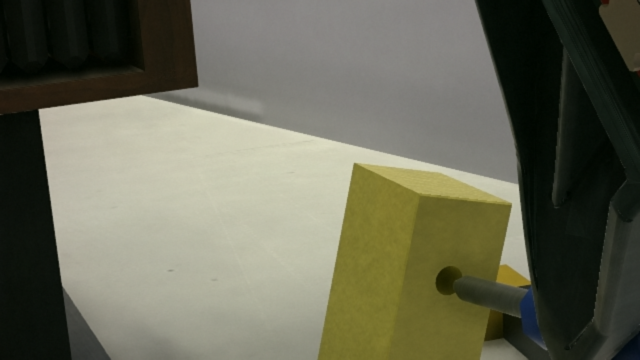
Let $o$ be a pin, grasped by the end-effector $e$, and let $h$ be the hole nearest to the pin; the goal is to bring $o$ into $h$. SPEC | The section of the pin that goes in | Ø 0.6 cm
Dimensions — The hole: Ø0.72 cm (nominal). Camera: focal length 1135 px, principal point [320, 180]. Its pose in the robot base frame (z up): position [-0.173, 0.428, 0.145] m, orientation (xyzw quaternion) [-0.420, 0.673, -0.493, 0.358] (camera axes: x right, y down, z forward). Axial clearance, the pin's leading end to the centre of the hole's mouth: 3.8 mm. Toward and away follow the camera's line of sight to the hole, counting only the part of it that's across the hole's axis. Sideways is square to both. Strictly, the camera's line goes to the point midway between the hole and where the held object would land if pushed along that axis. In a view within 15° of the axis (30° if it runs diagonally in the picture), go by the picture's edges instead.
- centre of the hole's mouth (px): [449, 280]
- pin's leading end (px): [458, 285]
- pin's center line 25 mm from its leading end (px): [508, 299]
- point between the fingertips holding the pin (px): [593, 305]
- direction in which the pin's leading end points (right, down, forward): [-0.31, -0.03, 0.95]
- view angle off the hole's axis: 35°
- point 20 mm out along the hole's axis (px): [493, 307]
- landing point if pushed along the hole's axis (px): [449, 281]
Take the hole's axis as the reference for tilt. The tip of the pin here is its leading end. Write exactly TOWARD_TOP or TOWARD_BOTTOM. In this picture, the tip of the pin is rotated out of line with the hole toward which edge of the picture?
TOWARD_BOTTOM
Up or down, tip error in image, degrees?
Down 7°
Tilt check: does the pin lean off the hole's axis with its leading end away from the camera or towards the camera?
away
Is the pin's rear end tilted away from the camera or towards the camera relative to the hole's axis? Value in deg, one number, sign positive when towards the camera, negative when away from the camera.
10
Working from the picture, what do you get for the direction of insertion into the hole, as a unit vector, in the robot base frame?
[1.00, 0.00, 0.00]
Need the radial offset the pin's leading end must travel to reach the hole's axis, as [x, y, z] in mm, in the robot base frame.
[0.0, 0.2, 0.1]
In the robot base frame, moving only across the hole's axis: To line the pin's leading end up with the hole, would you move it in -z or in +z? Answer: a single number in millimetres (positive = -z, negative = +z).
-0.1
